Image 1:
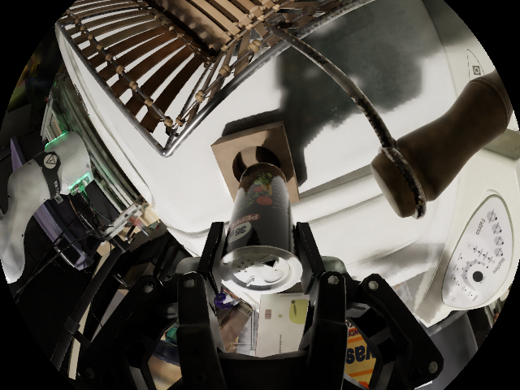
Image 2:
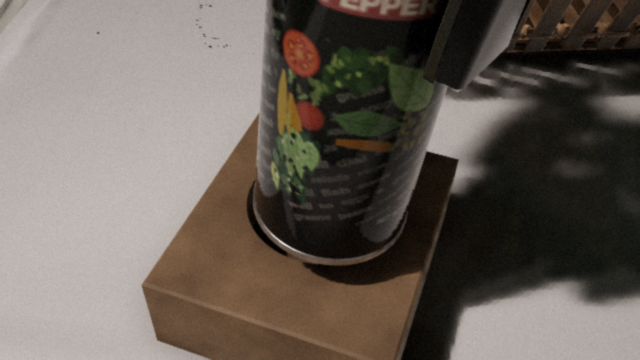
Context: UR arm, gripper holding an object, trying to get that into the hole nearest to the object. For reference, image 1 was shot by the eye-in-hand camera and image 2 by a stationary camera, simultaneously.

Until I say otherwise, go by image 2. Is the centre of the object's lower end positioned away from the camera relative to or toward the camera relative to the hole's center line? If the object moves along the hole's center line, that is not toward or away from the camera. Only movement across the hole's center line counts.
Toward

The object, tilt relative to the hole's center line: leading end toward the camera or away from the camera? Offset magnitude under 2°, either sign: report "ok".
ok

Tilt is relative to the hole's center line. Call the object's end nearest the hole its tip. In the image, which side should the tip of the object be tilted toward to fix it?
Right
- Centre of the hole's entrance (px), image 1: [256, 169]
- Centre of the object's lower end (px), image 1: [263, 183]
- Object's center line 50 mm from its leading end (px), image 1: [262, 220]
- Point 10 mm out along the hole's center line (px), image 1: [254, 174]
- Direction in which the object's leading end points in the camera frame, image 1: [0.03, -0.51, 0.86]
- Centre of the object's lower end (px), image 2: [329, 203]
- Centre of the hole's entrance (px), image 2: [324, 202]
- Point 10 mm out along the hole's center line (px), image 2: [325, 177]
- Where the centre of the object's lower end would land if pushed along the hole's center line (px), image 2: [328, 232]
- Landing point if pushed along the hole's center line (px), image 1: [264, 177]

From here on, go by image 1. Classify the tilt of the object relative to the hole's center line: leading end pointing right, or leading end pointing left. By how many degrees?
Left, 4.2°
